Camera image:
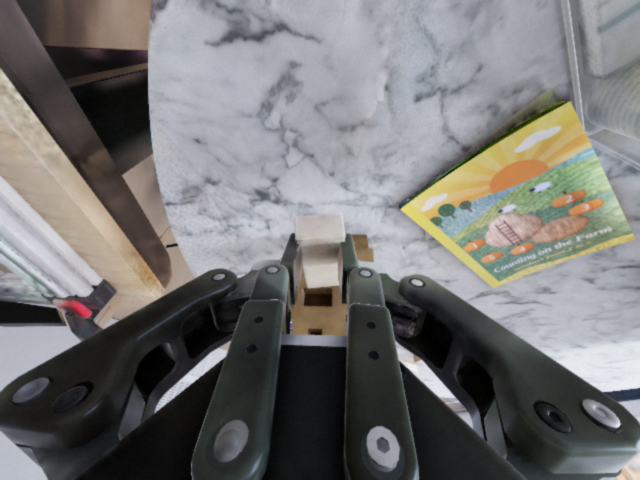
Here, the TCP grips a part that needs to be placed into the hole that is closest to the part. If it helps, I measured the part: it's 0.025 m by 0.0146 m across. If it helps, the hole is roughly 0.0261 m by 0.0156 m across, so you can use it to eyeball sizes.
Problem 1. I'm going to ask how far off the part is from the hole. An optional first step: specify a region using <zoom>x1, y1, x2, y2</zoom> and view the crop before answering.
<zoom>270, 210, 400, 340</zoom>
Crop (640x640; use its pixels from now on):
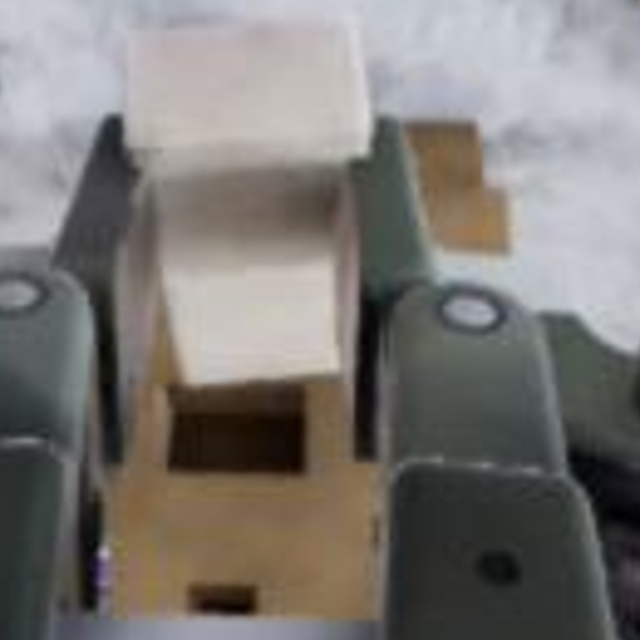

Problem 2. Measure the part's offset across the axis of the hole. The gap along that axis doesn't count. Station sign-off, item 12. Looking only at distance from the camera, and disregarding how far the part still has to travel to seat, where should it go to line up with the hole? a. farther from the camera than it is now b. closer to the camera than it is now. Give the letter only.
b

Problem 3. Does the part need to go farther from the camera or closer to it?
Closer to the camera, by 7.2 mm.

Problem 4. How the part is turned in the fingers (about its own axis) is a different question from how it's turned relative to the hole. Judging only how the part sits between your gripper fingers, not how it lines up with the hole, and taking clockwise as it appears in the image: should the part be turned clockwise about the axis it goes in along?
Yes

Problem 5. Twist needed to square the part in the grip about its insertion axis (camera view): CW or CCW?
CW

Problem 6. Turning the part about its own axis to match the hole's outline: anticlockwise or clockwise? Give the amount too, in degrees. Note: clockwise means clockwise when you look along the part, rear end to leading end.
8° clockwise

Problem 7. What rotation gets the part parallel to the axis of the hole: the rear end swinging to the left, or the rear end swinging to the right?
left

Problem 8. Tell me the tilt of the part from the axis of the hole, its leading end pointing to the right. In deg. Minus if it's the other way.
-2

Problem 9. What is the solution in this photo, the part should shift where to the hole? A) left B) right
A

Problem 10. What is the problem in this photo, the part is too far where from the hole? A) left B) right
B
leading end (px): (259, 335)
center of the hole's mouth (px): (230, 427)

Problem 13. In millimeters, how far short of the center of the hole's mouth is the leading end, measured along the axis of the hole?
Can't tell exactly at this size: about 17 to 39 mm. A closer look would help.
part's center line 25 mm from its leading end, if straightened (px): (249, 274)
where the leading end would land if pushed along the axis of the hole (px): (266, 377)
